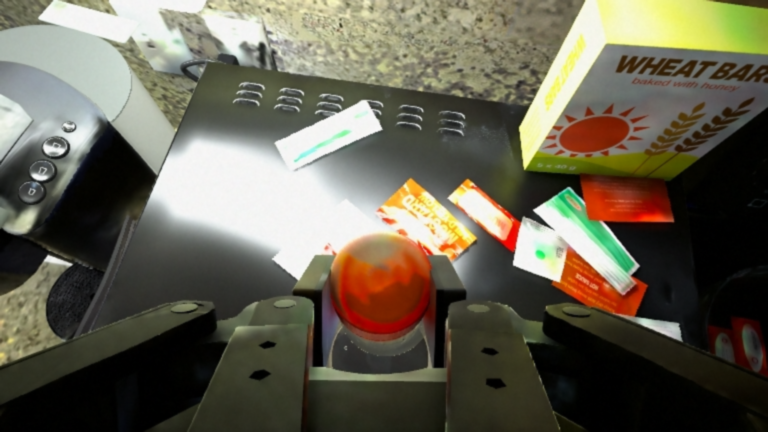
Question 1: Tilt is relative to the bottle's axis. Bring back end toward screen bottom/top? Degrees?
Toward screen top, 3°
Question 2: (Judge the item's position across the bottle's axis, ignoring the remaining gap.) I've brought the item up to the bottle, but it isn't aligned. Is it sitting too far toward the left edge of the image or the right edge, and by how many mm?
The left edge, 2.0 mm
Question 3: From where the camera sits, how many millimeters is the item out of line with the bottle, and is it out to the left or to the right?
2.0 mm, to the left
